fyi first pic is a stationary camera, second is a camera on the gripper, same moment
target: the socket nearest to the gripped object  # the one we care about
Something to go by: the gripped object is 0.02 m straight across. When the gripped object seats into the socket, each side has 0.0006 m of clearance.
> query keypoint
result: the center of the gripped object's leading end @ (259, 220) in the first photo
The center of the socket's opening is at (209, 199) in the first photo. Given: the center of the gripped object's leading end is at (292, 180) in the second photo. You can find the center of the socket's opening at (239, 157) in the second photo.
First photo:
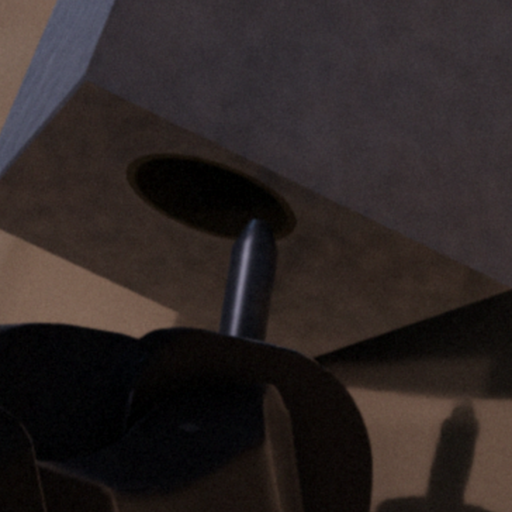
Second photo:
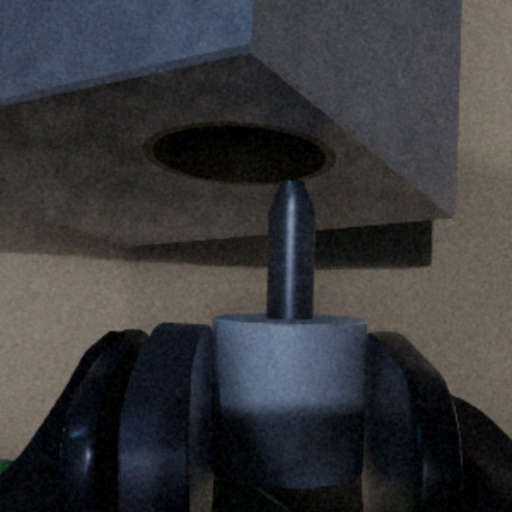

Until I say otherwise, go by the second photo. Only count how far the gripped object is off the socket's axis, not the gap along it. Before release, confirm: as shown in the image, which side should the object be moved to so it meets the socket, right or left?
Left

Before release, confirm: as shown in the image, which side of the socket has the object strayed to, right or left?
Right

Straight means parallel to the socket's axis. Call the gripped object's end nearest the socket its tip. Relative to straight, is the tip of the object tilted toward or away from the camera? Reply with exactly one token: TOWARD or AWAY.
TOWARD

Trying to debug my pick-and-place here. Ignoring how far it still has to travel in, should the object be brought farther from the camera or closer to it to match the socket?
Closer

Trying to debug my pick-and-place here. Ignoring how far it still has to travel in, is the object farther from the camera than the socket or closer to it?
Farther
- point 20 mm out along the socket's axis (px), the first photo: (162, 334)
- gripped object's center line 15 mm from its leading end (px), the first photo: (242, 332)
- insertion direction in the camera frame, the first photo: [0.36, -0.85, 0.38]
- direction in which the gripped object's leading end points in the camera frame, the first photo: [0.20, -0.94, 0.28]
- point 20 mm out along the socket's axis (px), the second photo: (232, 320)
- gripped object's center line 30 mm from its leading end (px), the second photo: (287, 414)
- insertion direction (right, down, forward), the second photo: [0.04, -1.00, 0.07]
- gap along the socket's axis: 1.5 mm
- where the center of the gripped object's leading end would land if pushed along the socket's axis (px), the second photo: (293, 168)
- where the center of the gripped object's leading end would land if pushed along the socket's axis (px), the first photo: (263, 210)

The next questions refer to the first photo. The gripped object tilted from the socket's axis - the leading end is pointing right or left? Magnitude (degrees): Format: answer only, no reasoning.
left, 9°
